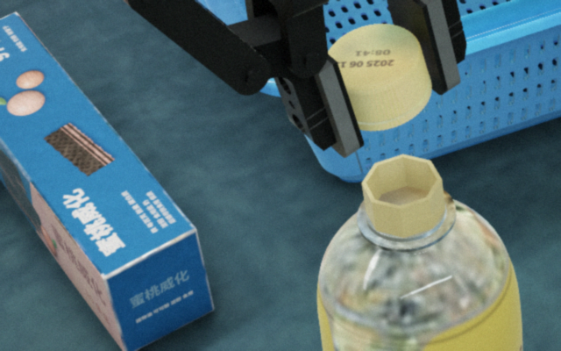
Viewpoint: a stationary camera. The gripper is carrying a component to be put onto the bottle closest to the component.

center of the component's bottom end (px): (382, 95)
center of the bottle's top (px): (401, 180)
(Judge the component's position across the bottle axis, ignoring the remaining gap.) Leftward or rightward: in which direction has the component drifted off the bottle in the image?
Leftward
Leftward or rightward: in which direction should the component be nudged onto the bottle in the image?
Rightward
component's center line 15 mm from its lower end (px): (372, 59)
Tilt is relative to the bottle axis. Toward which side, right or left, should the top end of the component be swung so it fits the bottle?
right
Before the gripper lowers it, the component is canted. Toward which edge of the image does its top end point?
Left
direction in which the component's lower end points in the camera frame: [0.25, 0.67, 0.70]
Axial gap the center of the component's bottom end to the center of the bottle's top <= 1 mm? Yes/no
no
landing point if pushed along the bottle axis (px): (394, 177)
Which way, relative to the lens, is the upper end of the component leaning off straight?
Toward the lens
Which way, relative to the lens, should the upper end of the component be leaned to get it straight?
Away from the lens
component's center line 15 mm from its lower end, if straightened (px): (377, 57)
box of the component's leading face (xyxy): [333, 60, 432, 131]
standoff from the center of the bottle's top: 34.4 mm
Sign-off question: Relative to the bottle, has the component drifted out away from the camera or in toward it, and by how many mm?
Out away from the camera, 2.0 mm
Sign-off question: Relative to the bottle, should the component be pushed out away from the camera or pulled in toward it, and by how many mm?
In toward the camera, 2.0 mm
